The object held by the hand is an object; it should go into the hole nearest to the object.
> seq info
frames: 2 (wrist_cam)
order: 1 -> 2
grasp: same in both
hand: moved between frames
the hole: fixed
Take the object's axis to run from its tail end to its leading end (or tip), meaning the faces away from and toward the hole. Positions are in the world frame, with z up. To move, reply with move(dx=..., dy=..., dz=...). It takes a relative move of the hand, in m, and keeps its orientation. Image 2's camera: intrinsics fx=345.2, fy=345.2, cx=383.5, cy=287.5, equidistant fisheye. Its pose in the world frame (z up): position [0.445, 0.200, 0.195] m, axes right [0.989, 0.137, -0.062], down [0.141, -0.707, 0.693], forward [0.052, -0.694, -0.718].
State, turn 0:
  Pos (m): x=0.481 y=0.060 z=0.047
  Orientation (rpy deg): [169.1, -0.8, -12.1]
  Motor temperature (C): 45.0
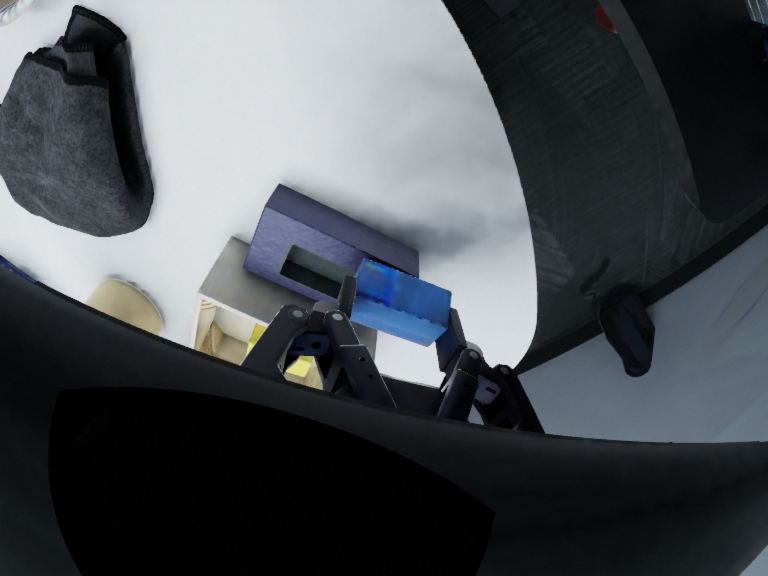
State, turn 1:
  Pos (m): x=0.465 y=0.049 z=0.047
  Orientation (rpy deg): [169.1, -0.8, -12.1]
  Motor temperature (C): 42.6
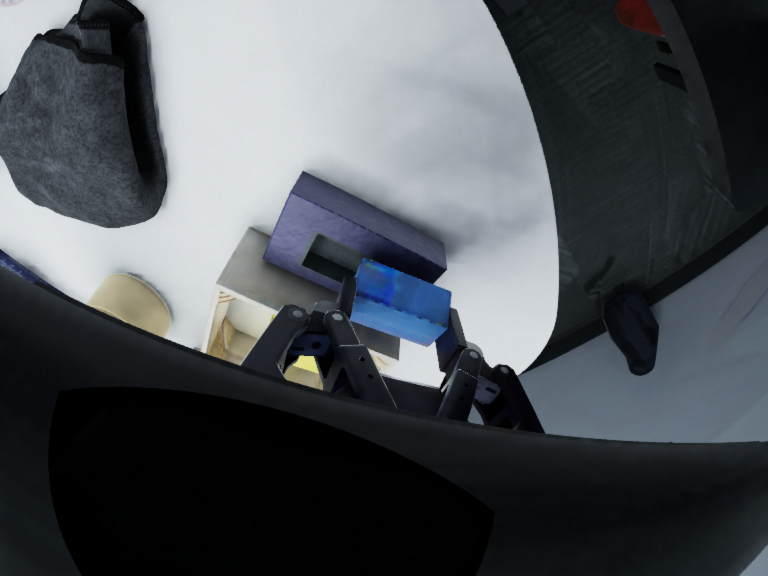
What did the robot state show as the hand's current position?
x=0.465 y=0.049 z=0.047

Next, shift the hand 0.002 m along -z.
move(dx=0.000, dy=0.000, dz=-0.002)

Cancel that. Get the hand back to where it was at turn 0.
move(dx=0.016, dy=0.011, dz=0.000)

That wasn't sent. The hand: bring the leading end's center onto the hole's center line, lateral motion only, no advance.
move(dx=-0.033, dy=0.002, dz=0.000)
